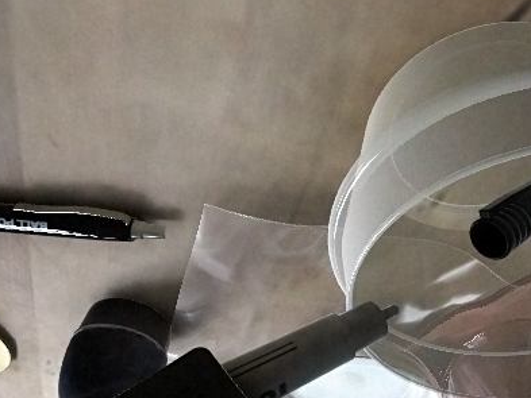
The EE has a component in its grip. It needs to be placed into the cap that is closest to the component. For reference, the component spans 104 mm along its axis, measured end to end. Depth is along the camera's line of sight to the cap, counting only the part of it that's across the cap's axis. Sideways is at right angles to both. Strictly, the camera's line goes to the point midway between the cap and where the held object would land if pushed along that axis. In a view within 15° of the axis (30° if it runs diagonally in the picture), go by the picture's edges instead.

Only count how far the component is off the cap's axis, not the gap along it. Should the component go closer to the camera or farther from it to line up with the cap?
Closer
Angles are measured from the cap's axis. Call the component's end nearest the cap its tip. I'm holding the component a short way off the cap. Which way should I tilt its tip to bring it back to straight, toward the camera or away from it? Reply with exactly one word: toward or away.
away
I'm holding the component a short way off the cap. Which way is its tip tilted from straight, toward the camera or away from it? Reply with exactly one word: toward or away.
toward
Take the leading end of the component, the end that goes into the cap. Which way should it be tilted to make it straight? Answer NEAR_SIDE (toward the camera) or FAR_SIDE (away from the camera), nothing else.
FAR_SIDE
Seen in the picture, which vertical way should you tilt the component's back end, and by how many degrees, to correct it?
Down, 8°
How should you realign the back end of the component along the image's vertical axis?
Tilt it down
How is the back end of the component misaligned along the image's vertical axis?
Tilted up
